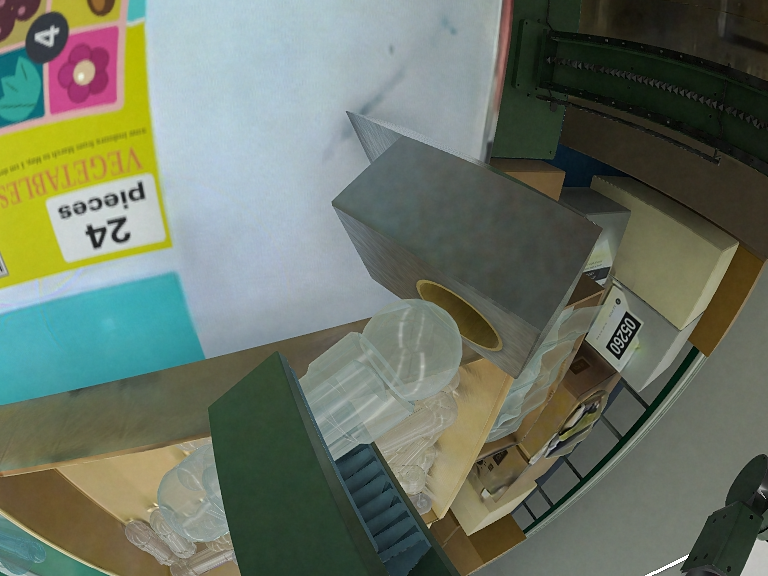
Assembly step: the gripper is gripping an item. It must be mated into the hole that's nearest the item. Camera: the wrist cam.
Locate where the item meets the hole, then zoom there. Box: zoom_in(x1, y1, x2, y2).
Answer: zoom_in(290, 200, 600, 510)
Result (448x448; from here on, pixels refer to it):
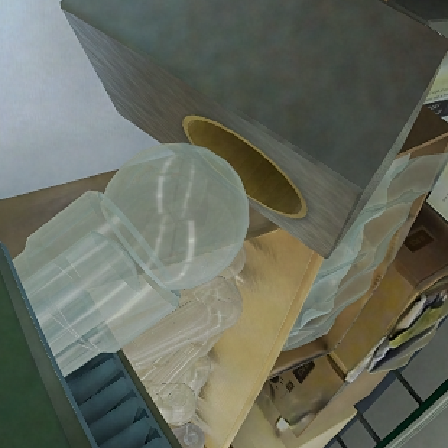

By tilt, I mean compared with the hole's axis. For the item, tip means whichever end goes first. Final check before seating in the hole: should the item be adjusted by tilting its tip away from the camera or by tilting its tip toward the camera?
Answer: It should be adjusted by tilting its tip 9° away from the camera.

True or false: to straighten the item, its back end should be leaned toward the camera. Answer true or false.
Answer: true

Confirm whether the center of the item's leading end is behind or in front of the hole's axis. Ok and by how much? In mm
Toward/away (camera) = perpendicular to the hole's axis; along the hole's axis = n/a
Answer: 3.4 mm in front

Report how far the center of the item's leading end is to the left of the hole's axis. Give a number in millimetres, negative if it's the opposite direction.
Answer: +1.2

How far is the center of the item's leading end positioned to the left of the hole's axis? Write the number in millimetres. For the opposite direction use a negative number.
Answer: +1.2

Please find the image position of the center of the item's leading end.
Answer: (232, 170)

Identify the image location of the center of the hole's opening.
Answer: (243, 169)

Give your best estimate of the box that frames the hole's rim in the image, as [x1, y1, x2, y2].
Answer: [187, 120, 301, 214]

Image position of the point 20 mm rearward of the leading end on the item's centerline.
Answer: (133, 248)

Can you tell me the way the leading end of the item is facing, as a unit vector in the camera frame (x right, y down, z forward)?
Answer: [0.79, -0.62, 0.02]

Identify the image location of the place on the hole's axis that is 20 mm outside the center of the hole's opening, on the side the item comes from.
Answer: (165, 263)

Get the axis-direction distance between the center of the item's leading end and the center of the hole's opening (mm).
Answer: 2.2

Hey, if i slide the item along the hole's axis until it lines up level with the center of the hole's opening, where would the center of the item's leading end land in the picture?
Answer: (240, 159)

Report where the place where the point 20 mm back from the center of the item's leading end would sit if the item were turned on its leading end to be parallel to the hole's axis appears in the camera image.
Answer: (151, 268)
